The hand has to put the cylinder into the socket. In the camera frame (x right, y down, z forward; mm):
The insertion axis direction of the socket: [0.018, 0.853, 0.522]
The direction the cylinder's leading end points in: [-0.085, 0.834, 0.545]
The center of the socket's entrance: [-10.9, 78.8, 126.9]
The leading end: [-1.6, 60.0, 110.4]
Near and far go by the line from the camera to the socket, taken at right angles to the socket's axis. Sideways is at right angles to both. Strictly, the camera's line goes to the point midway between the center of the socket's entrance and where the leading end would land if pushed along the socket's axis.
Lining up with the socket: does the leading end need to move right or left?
Left
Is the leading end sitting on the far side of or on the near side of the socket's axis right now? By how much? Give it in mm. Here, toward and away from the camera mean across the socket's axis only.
5.4 mm to the near side
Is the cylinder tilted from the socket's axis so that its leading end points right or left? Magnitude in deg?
6° left
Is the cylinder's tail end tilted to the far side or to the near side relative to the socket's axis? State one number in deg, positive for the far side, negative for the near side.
-2
